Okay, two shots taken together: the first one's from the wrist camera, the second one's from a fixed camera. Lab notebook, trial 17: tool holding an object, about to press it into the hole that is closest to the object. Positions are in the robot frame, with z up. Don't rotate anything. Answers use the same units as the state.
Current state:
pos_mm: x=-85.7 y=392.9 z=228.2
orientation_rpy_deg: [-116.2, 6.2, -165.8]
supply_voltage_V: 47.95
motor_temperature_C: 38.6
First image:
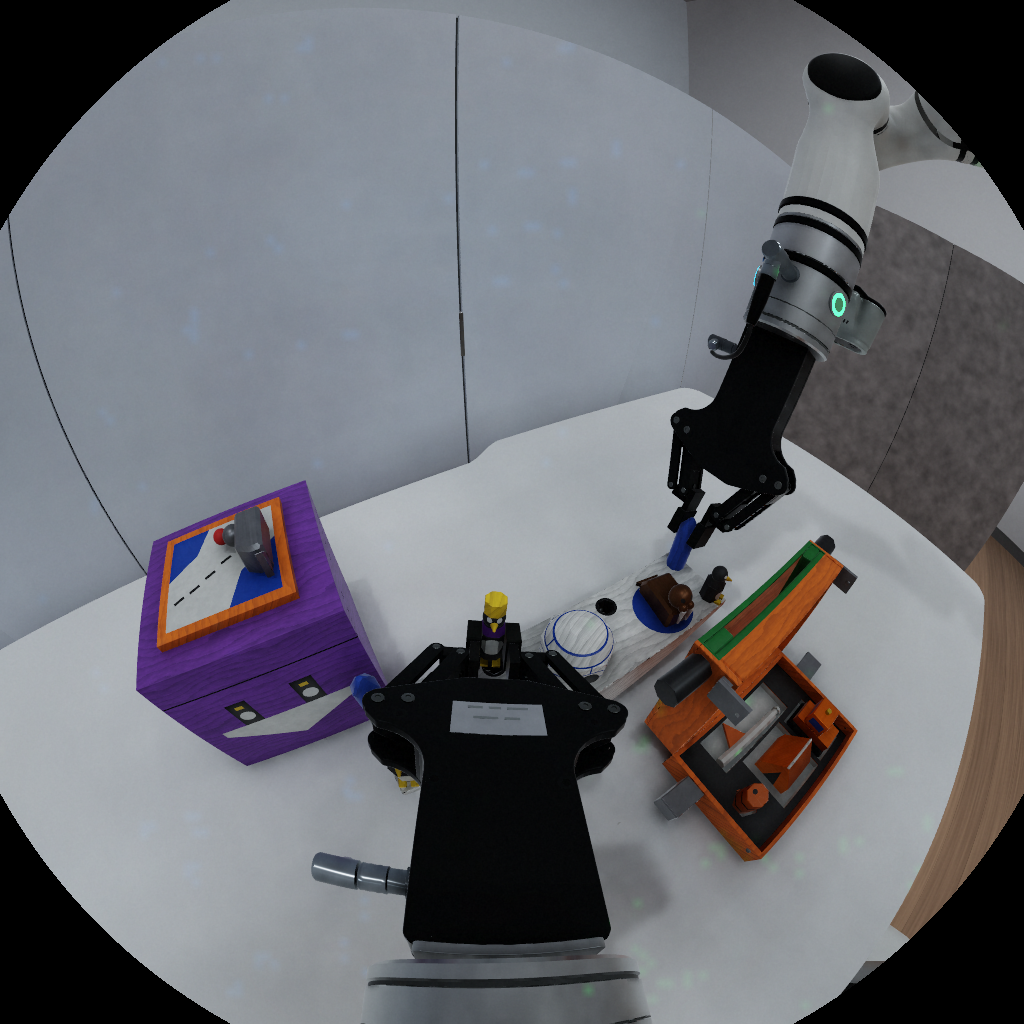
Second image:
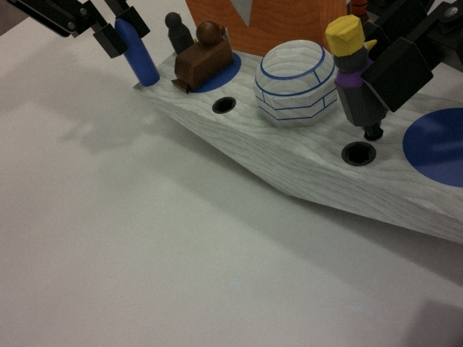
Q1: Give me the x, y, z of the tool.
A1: x=-85.7 y=392.9 z=228.2
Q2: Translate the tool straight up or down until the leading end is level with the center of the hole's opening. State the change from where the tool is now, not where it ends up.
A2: x=0.0 y=0.0 z=-8.9
